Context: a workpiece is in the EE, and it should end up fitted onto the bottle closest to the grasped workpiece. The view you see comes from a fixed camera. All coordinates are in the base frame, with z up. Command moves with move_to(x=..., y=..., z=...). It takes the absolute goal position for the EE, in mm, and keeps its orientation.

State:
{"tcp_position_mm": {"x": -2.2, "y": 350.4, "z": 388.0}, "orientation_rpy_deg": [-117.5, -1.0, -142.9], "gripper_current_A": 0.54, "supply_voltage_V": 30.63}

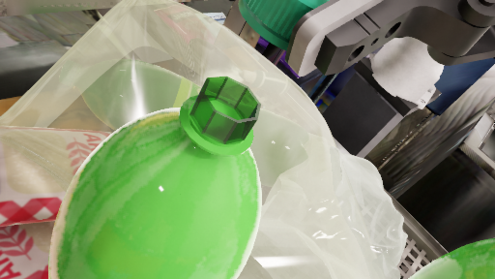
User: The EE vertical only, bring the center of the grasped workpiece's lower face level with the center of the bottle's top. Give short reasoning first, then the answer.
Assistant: Now at {"x": -2.2, "y": 350.4, "z": 388.0}
Move by {"x": 0.0, "y": 0.0, "z": -35.3}
x: -2.2 + 0.0 = -2.2
y: 350.4 + 0.0 = 350.4
z: 388.0 - 35.3 = 352.7
Answer: move_to(x=-2.2, y=350.4, z=352.7)
